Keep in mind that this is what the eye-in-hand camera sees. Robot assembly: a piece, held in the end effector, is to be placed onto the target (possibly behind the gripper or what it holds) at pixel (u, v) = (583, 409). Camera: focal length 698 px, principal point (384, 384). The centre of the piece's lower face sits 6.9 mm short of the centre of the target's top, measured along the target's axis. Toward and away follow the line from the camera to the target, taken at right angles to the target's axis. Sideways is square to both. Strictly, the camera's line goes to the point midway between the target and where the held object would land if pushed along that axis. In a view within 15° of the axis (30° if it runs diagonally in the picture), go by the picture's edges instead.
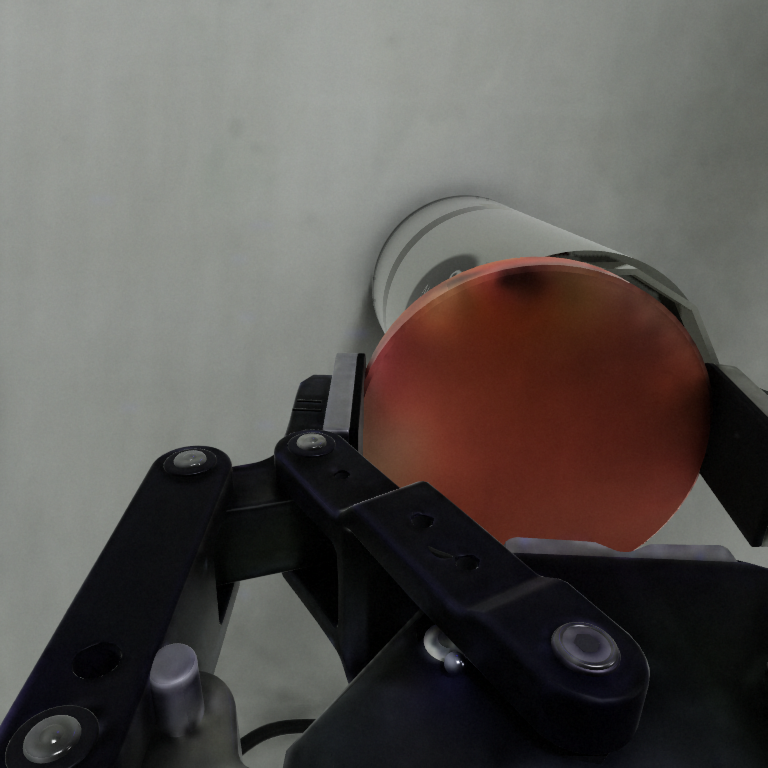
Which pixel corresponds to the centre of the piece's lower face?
(523, 422)

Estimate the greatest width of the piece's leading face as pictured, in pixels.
340 px

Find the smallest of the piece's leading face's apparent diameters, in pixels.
298 px

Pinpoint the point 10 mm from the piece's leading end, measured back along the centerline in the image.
(532, 442)

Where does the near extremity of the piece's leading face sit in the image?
(414, 300)

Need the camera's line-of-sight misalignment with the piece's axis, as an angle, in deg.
28°

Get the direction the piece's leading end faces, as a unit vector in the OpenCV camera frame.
[-0.01, -0.39, 0.92]

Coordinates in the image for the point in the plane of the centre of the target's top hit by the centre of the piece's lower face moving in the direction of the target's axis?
(514, 410)

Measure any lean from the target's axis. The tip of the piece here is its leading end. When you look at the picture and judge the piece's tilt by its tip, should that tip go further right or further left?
The tip should go further left.

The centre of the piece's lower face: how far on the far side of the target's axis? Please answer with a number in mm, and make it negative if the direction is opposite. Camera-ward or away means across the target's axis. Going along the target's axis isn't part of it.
-12

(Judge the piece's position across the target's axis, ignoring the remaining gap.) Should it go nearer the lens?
No

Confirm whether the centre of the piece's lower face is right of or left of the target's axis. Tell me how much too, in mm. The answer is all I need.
left, 12 mm

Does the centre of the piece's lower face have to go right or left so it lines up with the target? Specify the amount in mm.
right, 12 mm
